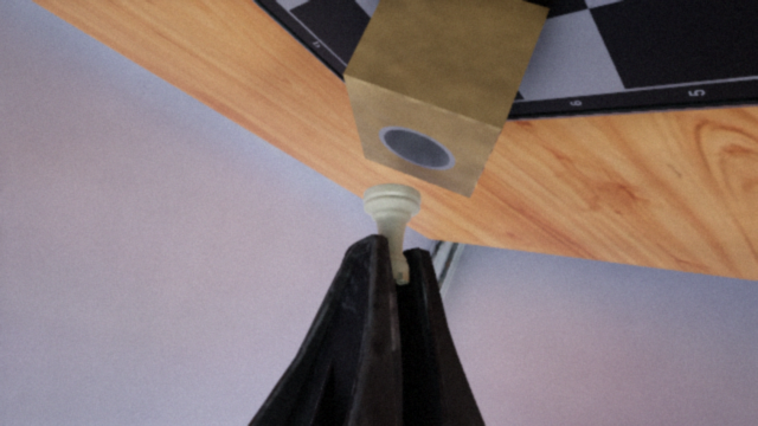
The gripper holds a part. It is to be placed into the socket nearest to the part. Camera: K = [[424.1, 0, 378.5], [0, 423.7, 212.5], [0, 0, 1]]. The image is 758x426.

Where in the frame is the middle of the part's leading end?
x=392, y=194
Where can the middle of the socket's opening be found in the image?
x=416, y=149
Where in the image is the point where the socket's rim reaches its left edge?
x=384, y=135
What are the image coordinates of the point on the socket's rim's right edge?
x=448, y=163
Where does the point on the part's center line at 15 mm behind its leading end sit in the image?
x=390, y=241
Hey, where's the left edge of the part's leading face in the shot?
x=363, y=192
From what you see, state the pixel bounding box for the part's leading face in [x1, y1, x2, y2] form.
[363, 182, 421, 205]
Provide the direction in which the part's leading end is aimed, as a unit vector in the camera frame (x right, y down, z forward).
[0.04, -0.94, 0.34]
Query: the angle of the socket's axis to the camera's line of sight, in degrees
68°
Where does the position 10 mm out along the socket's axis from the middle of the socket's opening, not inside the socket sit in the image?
x=403, y=178
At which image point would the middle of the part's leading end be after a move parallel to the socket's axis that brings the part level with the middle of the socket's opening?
x=410, y=154
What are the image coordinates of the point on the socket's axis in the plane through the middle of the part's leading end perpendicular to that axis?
x=397, y=191
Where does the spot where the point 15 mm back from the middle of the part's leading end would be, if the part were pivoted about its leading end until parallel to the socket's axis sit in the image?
x=373, y=238
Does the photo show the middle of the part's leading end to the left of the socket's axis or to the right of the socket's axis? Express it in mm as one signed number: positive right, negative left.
-1
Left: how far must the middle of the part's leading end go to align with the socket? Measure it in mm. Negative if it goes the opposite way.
-1
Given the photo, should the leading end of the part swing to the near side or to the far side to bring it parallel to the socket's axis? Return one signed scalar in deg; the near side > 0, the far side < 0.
9
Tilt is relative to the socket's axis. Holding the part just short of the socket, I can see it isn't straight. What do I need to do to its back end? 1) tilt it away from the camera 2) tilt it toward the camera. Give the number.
1
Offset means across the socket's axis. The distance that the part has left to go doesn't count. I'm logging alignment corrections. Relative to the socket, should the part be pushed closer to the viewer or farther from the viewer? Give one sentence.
It should be pushed closer to the viewer.
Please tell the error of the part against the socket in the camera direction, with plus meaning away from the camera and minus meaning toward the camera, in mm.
+6 mm
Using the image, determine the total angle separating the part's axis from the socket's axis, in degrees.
22°
